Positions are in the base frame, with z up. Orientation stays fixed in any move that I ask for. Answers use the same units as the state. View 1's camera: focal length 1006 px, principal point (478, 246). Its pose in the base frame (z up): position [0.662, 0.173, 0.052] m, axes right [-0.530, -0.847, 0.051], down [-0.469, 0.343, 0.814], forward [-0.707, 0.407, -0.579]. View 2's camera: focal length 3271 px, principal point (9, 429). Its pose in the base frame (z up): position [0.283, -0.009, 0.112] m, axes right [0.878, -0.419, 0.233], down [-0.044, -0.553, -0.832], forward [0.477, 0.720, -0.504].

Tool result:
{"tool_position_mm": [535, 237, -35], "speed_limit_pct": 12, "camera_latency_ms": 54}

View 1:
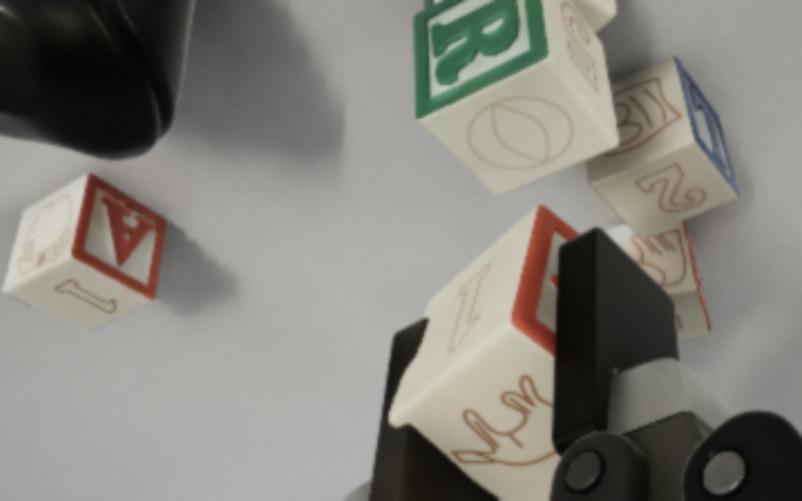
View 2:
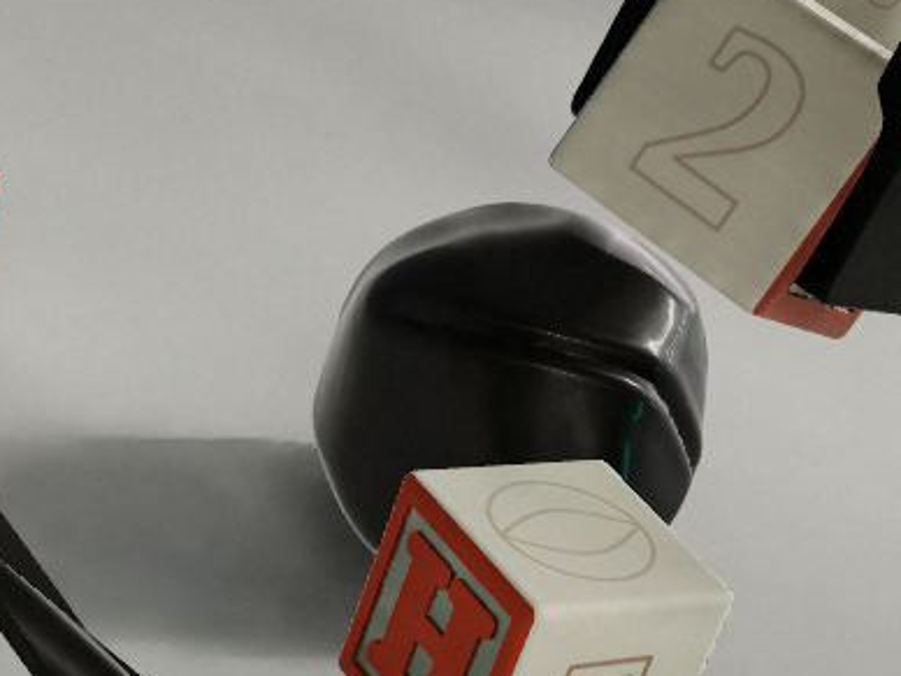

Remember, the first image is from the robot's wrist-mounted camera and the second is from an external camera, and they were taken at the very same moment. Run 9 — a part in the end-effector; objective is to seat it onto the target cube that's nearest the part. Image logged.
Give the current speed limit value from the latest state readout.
12%

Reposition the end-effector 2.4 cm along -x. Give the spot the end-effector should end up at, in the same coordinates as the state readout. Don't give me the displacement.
[511, 237, -35]

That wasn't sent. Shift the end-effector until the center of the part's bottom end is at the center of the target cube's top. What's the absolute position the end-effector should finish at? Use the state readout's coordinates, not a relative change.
[535, 239, -75]
